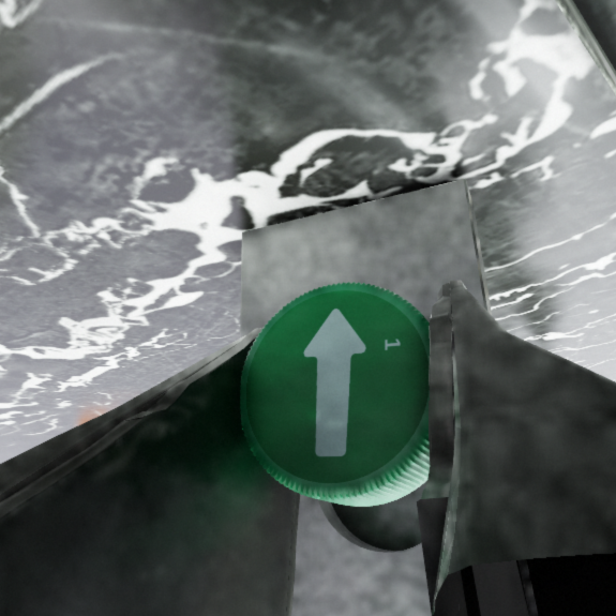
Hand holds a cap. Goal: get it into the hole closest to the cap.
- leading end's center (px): (362, 401)
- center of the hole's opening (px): (383, 468)
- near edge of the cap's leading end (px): (455, 439)
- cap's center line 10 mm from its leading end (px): (340, 385)
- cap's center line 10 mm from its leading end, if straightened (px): (339, 387)
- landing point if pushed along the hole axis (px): (421, 437)

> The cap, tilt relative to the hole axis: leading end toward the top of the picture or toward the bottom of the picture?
down

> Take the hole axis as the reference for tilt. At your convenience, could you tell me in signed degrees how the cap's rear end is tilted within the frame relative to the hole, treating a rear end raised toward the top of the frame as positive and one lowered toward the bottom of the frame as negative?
+2°

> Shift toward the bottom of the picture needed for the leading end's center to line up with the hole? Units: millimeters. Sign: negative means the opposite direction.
9.2

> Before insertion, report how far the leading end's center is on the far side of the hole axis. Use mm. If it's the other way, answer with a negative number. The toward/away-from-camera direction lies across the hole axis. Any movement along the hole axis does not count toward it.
-5.3

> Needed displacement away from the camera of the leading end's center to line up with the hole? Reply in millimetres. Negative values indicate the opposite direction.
5.3
